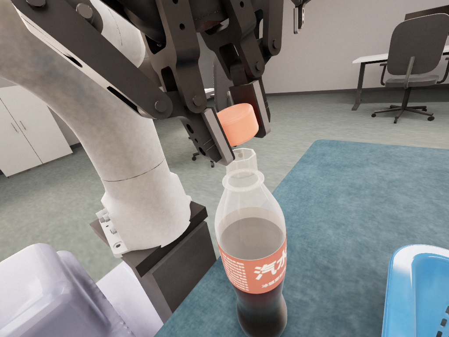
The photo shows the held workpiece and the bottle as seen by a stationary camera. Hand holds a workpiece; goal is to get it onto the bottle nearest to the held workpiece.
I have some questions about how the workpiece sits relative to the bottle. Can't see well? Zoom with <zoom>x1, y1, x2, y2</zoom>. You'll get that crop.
<zoom>170, 90, 280, 200</zoom>
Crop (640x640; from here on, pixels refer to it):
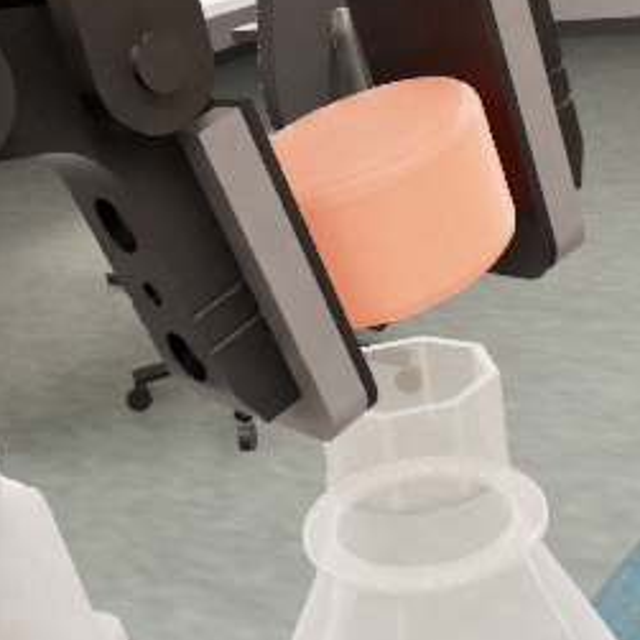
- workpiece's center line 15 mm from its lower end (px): (351, 147)
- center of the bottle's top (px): (403, 374)
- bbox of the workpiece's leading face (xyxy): [281, 201, 518, 336]
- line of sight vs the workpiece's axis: 66°
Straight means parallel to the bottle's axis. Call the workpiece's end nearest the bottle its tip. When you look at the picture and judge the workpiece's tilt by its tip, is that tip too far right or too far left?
The tip is too far right.
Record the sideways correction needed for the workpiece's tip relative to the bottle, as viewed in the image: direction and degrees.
Left, 13°
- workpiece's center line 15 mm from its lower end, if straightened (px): (380, 136)
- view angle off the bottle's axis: 66°
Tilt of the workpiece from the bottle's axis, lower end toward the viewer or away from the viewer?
away
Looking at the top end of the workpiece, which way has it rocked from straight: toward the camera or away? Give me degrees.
Toward the camera, 6°
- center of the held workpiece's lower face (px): (396, 265)
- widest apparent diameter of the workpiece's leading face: 252 px
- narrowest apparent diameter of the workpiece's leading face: 103 px
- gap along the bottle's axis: 15.6 mm
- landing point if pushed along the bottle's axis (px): (412, 385)
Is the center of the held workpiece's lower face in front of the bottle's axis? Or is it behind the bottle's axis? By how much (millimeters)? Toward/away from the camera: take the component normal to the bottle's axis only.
in front, 3.7 mm
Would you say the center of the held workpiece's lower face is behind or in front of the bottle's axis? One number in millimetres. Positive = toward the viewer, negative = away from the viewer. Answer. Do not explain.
3.7
